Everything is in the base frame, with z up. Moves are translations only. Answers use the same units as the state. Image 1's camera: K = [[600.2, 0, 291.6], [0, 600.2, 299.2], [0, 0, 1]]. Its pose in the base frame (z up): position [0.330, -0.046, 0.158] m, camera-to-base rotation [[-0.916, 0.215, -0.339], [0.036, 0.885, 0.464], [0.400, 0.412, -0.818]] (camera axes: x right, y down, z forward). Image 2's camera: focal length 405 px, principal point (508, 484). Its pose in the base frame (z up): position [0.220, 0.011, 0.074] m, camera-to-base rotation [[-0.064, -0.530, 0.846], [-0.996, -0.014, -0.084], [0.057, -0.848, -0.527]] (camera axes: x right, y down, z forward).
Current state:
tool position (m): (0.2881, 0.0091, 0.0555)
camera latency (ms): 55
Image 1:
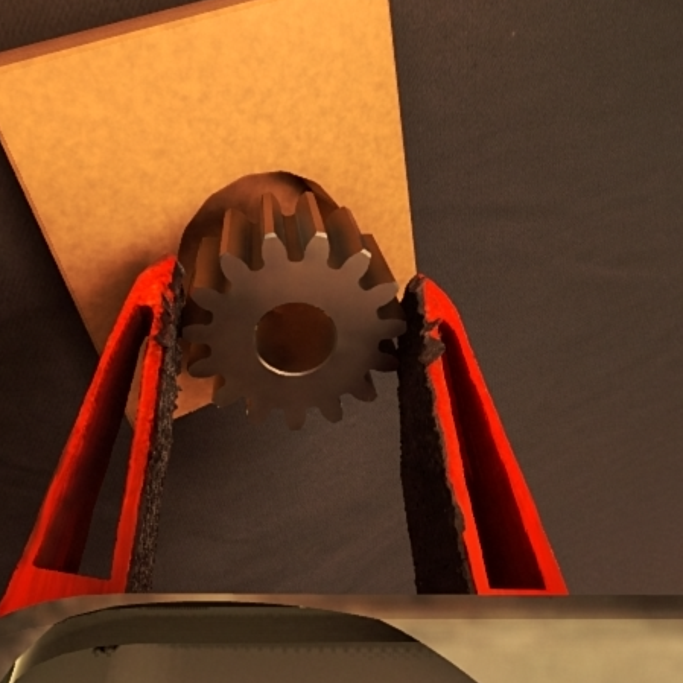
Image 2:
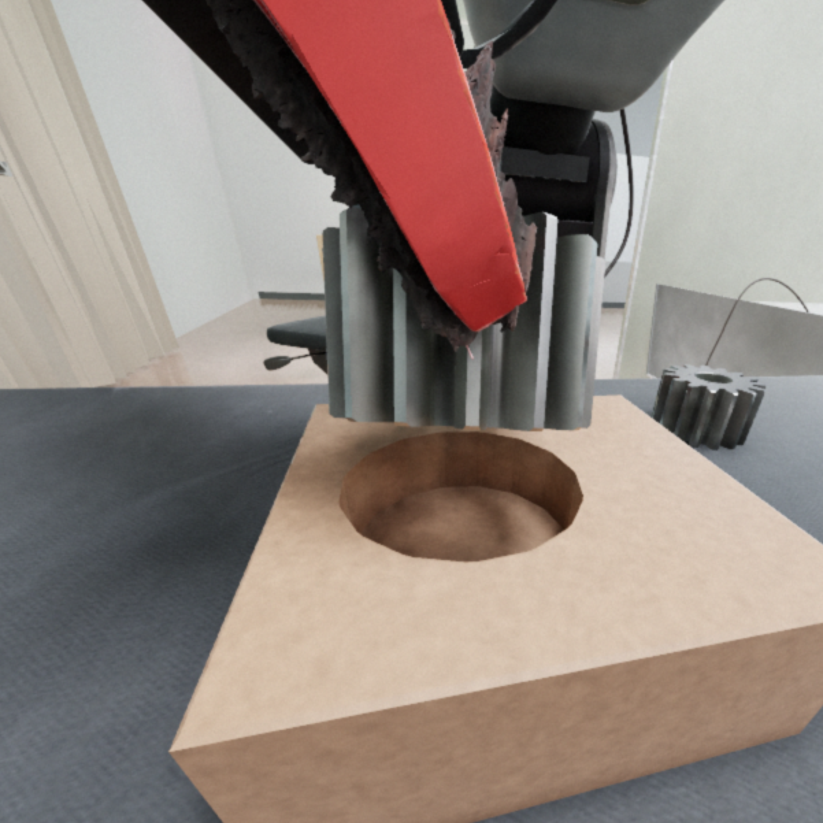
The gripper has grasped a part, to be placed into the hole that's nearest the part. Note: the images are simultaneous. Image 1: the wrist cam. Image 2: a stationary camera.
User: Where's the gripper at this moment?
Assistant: (0.2881, 0.0091, 0.0555)

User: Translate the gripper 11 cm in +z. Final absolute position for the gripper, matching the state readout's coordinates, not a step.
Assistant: (0.2881, 0.0091, 0.1655)

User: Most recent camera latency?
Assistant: 55 ms
